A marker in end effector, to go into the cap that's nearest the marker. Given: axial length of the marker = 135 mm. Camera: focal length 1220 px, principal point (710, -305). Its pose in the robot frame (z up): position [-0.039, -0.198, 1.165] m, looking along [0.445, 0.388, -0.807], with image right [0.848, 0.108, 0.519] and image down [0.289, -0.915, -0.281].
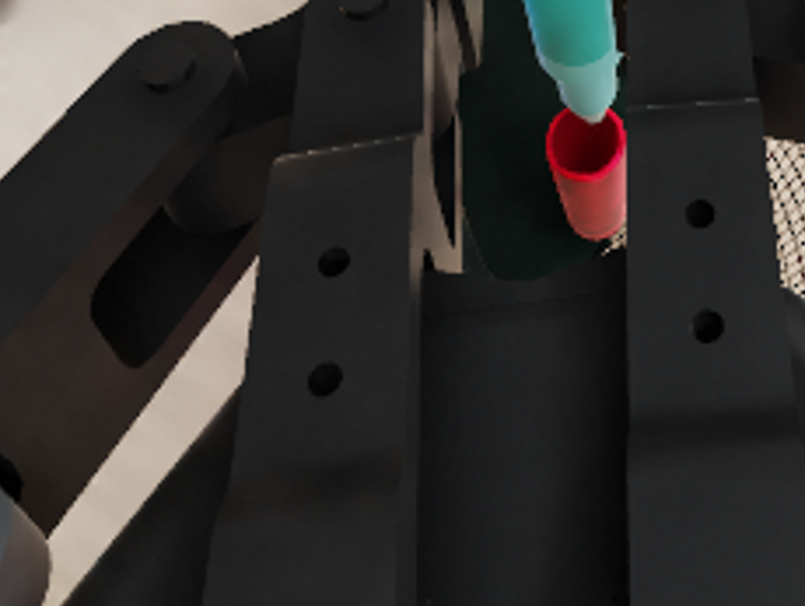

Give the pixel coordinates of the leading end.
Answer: (594, 116)

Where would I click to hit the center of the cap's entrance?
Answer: (585, 140)

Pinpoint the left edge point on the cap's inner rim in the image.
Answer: (551, 147)

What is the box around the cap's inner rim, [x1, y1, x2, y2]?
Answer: [551, 107, 618, 173]

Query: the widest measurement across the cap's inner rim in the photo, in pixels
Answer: 69 px

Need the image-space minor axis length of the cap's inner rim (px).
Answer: 65 px

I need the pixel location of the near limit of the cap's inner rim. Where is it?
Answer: (590, 173)

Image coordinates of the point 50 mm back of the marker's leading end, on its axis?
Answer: (574, 6)

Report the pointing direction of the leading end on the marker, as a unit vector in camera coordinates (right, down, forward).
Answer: [0.00, 0.64, 0.77]

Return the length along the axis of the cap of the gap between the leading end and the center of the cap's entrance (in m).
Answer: 0.007 m

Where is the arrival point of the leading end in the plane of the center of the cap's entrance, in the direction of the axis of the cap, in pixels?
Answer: (596, 129)

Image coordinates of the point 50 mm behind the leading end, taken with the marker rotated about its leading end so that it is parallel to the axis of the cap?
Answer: (577, 4)

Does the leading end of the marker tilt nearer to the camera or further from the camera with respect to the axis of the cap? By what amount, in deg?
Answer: 0°

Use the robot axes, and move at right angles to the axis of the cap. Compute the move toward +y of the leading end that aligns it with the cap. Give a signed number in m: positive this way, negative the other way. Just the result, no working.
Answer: -0.002

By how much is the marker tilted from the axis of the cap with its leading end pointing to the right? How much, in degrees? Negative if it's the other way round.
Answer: 1

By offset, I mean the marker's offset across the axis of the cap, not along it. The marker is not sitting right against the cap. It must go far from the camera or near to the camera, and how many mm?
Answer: Near to the camera, by 2 mm.

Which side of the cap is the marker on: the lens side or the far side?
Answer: the far side

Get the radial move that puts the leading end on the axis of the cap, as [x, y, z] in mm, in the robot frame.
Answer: [-1.9, -2.3, -0.4]

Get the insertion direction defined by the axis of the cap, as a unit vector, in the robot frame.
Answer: [0.51, -0.30, -0.80]
